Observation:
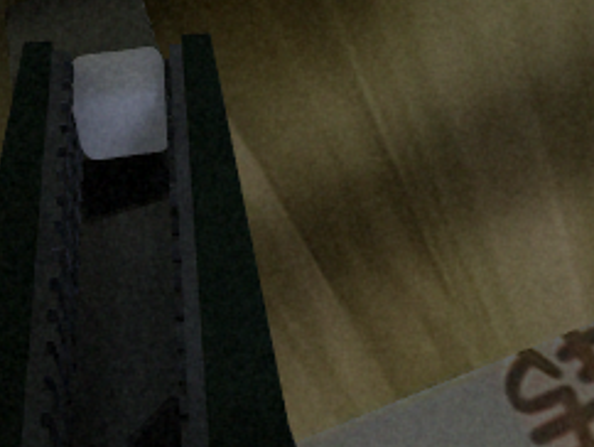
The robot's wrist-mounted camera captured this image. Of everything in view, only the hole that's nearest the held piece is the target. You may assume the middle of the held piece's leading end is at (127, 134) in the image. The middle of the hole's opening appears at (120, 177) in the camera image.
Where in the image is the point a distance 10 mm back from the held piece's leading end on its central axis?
(120, 96)
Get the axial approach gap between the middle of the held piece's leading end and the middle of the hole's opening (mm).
12.6
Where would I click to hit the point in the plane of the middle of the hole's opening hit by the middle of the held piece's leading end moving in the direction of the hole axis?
(144, 180)
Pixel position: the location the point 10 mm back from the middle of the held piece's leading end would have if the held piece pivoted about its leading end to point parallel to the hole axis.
(112, 93)
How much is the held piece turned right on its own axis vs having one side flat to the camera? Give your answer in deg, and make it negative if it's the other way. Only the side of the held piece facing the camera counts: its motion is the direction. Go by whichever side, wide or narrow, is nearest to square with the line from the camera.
-1.9
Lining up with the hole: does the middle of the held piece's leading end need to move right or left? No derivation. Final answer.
Left
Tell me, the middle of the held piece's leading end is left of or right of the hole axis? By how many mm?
4.1 mm right
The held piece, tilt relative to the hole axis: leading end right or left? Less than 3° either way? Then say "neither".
Left
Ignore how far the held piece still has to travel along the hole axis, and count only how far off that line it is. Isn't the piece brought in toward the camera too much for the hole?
Yes
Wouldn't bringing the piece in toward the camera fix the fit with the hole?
No
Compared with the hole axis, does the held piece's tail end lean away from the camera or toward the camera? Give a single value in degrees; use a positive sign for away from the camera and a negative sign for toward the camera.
-7.7
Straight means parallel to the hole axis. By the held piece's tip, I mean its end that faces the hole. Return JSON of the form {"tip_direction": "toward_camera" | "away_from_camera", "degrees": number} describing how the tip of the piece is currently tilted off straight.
{"tip_direction": "away_from_camera", "degrees": 7.7}
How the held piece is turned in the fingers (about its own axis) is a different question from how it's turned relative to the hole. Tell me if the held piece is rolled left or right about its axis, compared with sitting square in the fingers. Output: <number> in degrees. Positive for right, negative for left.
+5.6
